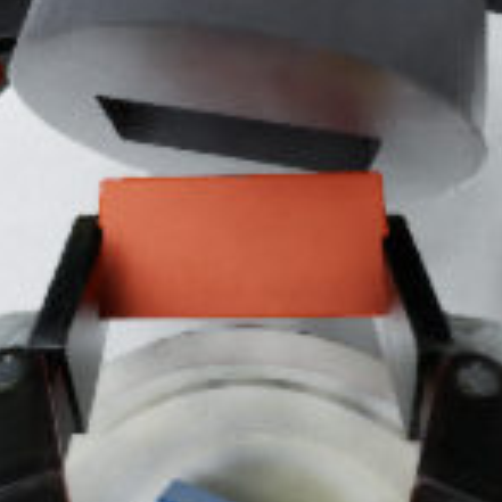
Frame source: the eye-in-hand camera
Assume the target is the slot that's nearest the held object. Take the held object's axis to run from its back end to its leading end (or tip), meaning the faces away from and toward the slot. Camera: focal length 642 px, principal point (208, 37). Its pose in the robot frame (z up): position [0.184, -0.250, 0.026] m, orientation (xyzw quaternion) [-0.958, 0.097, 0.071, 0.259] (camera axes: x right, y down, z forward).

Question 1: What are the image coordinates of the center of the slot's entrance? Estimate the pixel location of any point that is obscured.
(236, 139)
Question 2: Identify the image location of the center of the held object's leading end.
(240, 181)
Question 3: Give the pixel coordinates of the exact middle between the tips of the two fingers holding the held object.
(239, 233)
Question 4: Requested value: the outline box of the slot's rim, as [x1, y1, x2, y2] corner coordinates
[93, 94, 383, 179]
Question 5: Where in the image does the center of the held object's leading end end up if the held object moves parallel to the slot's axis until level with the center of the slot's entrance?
(246, 144)
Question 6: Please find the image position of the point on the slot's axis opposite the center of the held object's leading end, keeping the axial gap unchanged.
(229, 177)
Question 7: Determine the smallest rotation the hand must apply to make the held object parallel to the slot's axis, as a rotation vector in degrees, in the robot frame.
[-10, 4, -10]
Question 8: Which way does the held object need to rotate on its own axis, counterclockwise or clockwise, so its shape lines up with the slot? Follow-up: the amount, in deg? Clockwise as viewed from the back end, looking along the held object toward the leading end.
1° counterclockwise
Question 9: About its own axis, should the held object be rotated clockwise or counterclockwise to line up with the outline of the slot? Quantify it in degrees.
1° counterclockwise
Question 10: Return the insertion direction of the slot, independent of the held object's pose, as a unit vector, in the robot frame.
[0.34, 0.94, 0.00]
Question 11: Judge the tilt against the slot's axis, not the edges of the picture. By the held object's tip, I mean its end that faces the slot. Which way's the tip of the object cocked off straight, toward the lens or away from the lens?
Toward
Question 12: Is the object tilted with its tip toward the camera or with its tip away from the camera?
It's tilted 8° with its tip toward the camera.
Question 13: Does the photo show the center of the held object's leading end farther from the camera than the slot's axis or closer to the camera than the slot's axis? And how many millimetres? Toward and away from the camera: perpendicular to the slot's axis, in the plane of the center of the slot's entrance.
Hard to tell from this view: probably between 5.0 mm closer and 6.0 mm farther. A closer look or another angle would help.
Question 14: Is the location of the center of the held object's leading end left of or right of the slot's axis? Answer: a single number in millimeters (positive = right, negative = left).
2.6
